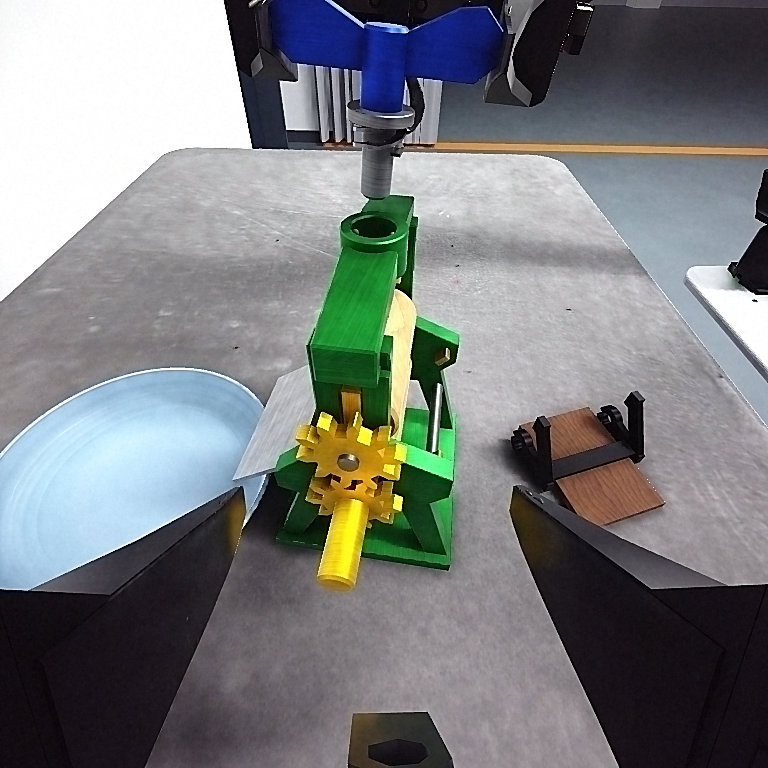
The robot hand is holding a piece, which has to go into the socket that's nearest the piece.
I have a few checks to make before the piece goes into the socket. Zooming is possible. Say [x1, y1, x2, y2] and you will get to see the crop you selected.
[240, 30, 480, 270]
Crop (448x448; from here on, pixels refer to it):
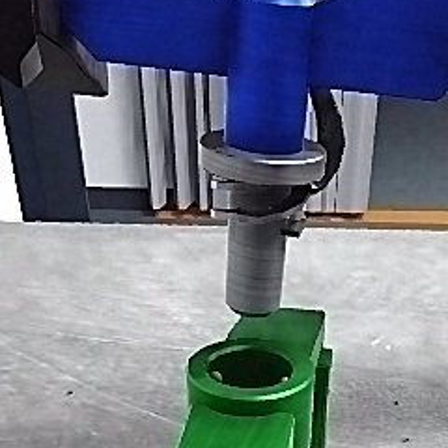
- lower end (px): (252, 309)
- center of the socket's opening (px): (250, 366)
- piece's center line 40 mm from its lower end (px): (267, 81)
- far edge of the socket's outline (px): (250, 346)
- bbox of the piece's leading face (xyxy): [224, 298, 279, 320]
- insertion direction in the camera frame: [-0.01, 0.69, 0.72]
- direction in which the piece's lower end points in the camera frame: [-0.09, 0.70, 0.71]
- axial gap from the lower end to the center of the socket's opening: 14.3 mm
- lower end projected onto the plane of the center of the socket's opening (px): (252, 372)
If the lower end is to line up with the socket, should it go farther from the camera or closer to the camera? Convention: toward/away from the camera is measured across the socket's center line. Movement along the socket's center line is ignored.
farther
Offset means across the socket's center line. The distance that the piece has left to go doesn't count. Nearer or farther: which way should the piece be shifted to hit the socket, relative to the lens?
Farther
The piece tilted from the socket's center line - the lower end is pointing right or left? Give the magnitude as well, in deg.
left, 4 degrees
